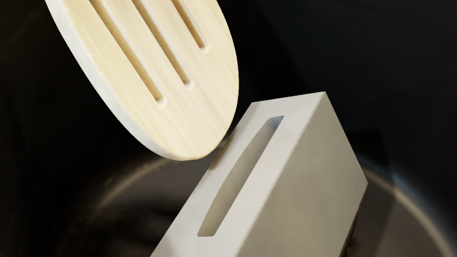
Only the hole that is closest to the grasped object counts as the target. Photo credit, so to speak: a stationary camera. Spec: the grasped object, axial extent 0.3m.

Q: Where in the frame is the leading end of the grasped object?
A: (217, 139)
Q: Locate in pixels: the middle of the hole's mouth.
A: (241, 171)
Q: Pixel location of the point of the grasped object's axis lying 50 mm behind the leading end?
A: (139, 6)
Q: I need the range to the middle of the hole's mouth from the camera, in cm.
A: 19.1 cm
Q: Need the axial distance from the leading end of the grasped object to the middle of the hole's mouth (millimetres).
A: 6.6 mm
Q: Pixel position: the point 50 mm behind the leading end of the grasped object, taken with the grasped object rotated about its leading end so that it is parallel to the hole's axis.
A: (138, 6)
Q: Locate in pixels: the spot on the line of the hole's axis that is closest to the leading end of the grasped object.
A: (231, 155)
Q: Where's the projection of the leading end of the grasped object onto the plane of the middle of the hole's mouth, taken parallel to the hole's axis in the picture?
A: (226, 154)
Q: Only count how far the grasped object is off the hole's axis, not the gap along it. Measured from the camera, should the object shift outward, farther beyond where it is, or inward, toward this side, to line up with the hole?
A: Inward
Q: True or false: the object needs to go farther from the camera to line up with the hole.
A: False
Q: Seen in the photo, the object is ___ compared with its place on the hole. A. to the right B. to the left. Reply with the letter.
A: B
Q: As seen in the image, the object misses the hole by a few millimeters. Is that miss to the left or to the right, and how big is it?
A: To the left, 1.2 mm
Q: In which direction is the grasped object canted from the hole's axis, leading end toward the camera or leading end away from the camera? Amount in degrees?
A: 0 degrees
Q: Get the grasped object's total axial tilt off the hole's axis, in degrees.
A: 0 degrees
